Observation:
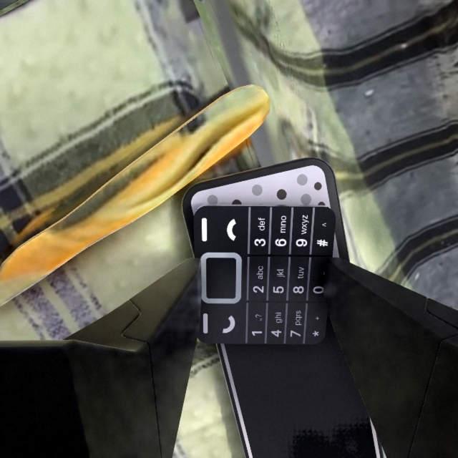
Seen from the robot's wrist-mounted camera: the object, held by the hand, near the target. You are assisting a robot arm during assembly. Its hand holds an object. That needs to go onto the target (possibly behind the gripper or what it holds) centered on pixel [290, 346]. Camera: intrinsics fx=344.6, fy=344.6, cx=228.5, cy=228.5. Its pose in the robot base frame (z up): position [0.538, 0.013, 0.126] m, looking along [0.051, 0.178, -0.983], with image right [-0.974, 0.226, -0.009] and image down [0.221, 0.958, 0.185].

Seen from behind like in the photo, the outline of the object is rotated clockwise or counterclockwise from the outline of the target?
clockwise
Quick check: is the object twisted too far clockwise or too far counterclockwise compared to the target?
clockwise
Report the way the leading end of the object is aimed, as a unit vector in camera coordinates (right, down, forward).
[0.00, -0.27, 0.96]
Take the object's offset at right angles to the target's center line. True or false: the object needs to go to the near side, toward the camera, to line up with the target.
False
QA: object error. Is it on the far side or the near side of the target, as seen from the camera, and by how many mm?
Near side, 28.0 mm
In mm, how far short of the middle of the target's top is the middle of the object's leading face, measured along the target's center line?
2.9 mm
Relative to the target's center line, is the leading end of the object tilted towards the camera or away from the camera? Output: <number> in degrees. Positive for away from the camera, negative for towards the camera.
-5
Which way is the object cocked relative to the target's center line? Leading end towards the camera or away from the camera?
towards
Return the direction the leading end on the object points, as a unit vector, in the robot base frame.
[-0.01, -0.08, -1.00]
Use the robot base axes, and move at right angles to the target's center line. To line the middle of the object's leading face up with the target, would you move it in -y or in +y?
+y
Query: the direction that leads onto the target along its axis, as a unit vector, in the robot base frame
[0.00, 0.00, -1.00]
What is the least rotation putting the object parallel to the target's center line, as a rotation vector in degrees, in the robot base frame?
[5, -1, 0]
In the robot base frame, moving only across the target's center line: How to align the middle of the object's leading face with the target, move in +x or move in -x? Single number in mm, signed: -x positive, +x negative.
4.1
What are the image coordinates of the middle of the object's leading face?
(261, 275)
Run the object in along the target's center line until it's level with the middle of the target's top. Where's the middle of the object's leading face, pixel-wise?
(261, 272)
